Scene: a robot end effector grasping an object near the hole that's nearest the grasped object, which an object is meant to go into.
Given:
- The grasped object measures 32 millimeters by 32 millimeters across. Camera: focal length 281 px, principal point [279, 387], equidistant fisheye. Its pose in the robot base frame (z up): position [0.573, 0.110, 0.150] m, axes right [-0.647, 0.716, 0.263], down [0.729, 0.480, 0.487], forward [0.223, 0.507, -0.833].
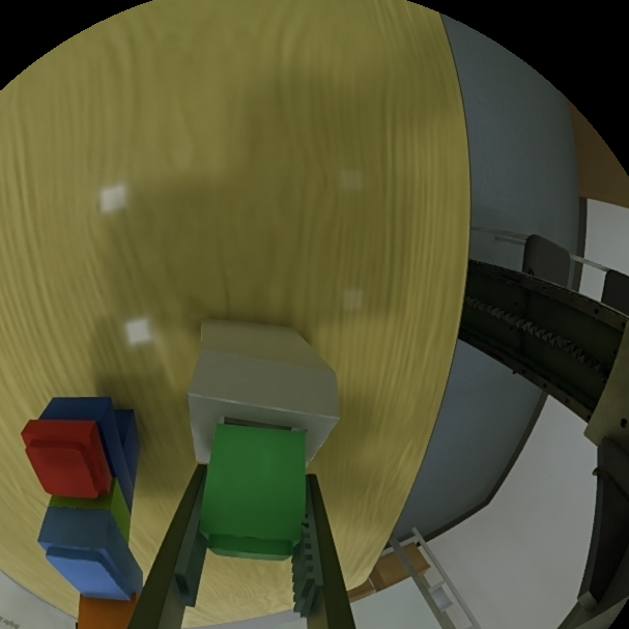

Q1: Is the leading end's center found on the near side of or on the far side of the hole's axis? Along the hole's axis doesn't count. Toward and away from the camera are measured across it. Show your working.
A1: Leading end at [259, 447], hole at [257, 444]
Gap along the axis ≈ 3.3 mm
Pushed straight in, it lands at [260, 440]
Its miss has a component of 3.6 px to the near side
Scale that way ≈ 1.14 px/mm
Offset = 3.6 / 1.14 = 3.2 mm
=> near side
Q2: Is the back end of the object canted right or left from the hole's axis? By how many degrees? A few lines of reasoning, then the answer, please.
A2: Leading end at [259, 447]
30 mm back along its center line: [252, 520]
If it were straight, that would be at [251, 520]
The difference has a component of 1.1 px right
At about 2.81 px/mm, that's 1.1 / 2.81 = 0.4 mm
Its back end leans asin(0.4 / 30) = 1° that way, so its leading end points left
=> right, 1 degree
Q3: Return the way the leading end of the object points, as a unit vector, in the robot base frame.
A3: [-0.45, -0.01, -0.89]
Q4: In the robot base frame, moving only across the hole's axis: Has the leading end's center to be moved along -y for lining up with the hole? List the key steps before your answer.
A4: Move right ≈ -0.8 mm, along [-0.54, 0.79, 0.28]
Move to the far side ≈ 3.1 mm, along [0.71, 0.61, -0.36]
y: -0.8 × 0.79 + 3.1 × 0.61 = 1.3 mm
=> no
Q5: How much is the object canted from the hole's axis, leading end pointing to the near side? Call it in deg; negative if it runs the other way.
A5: 0
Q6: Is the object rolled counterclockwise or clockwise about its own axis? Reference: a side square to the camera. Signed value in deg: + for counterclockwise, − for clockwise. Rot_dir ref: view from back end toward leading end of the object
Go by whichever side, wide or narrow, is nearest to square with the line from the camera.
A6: 0
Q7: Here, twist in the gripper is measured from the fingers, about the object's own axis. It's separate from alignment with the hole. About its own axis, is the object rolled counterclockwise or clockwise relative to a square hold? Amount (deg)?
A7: 0 degrees
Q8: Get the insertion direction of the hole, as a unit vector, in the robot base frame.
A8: [-0.45, 0.00, -0.89]
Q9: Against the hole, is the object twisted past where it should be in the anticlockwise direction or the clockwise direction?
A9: anticlockwise
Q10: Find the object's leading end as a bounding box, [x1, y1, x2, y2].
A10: [216, 422, 305, 466]
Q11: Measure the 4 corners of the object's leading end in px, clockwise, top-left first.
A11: [216, 422], [305, 431], [292, 466], [222, 459]
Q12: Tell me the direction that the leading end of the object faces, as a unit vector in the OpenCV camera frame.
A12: [0.05, -0.77, 0.64]
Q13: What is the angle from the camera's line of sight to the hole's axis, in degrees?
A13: 62 degrees
